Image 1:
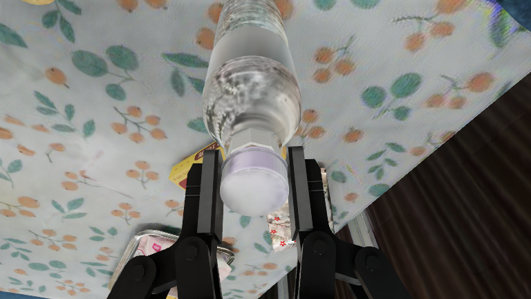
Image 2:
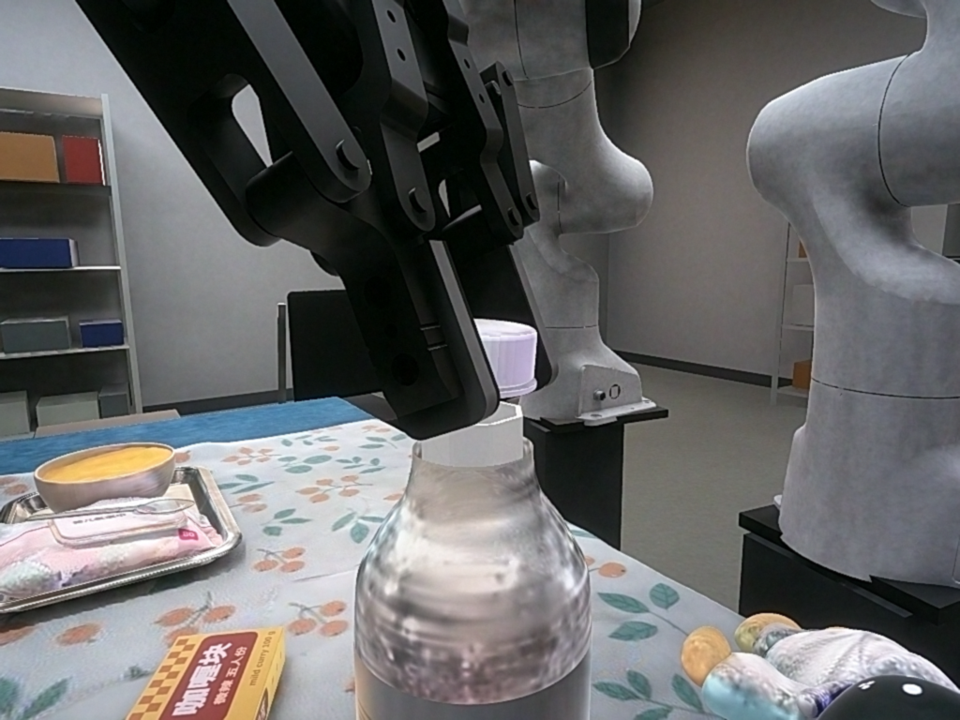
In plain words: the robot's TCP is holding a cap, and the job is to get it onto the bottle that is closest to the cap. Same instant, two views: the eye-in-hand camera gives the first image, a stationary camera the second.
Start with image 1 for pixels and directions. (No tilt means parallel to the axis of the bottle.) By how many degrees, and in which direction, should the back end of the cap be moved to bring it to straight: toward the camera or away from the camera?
3°, away from the camera

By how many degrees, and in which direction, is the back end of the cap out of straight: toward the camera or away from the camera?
3°, toward the camera
